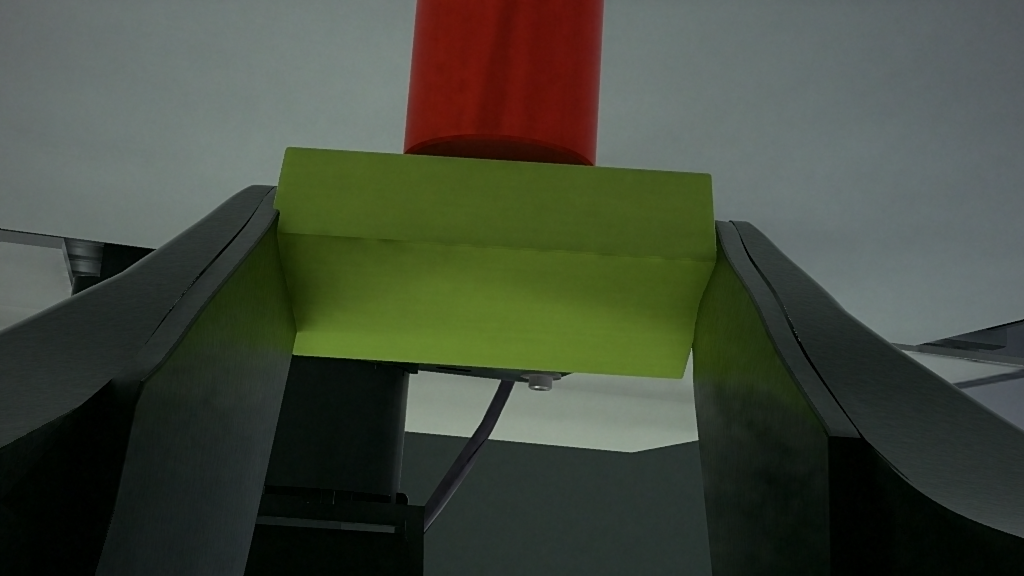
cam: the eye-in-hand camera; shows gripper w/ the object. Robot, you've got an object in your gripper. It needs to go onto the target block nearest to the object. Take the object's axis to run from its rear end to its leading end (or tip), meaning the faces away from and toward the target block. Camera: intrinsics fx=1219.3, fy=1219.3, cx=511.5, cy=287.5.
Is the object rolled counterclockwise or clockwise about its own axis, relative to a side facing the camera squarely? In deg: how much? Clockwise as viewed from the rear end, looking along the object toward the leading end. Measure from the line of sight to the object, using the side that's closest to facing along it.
1.1 degrees counterclockwise
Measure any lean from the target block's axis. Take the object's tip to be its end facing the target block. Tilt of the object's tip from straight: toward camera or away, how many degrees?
Away, 23.3°
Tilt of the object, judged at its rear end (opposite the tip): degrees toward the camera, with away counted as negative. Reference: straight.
23.3°
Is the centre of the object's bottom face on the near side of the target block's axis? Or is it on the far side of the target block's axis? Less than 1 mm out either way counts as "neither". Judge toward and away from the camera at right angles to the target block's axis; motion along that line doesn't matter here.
neither
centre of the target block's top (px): (498, 171)
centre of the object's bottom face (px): (496, 226)
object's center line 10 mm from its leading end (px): (491, 290)
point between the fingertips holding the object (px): (496, 204)
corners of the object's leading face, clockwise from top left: (285, 144), (712, 172), (679, 298), (306, 274)
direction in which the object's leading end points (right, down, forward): [0.05, -0.81, 0.59]
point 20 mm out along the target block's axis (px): (487, 325)
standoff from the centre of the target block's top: 7.3 mm
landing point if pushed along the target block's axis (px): (499, 171)
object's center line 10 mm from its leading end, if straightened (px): (490, 304)
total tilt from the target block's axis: 23.3 degrees
